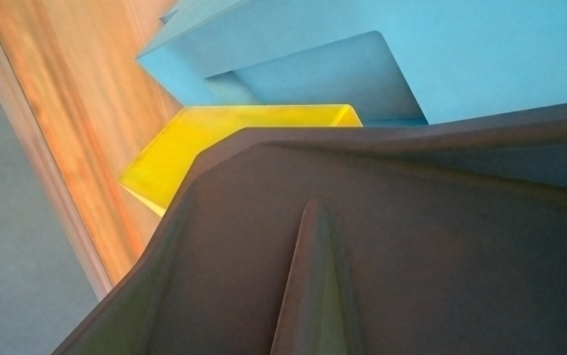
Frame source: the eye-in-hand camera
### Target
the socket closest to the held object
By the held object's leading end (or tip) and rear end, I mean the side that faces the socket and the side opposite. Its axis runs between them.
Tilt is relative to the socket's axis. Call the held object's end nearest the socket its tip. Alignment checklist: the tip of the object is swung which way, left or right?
right

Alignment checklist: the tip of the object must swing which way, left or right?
left

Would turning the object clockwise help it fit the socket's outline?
No.

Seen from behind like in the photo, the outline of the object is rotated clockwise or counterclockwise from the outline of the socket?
clockwise

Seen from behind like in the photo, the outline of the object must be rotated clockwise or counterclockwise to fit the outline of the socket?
counterclockwise
